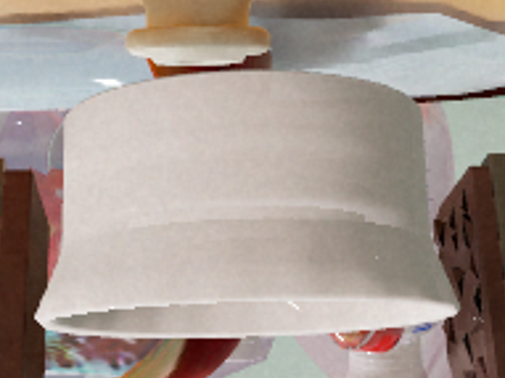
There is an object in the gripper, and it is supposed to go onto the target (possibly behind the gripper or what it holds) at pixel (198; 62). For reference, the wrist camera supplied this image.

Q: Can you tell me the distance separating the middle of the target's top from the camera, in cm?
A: 13.6 cm
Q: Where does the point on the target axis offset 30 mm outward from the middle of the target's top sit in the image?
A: (202, 314)
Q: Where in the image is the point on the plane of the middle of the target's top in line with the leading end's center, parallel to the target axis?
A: (242, 61)
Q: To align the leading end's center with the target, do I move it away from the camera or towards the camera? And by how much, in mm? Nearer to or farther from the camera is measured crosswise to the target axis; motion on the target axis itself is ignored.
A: Unclear from this view: somewhere between 10.0 mm towards and 8.0 mm away. I'd look again from closer, or from another side.
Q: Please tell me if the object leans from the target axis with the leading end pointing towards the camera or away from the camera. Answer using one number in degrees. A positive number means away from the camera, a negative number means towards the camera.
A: 14
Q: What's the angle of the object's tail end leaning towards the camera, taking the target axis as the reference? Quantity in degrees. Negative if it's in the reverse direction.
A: 14
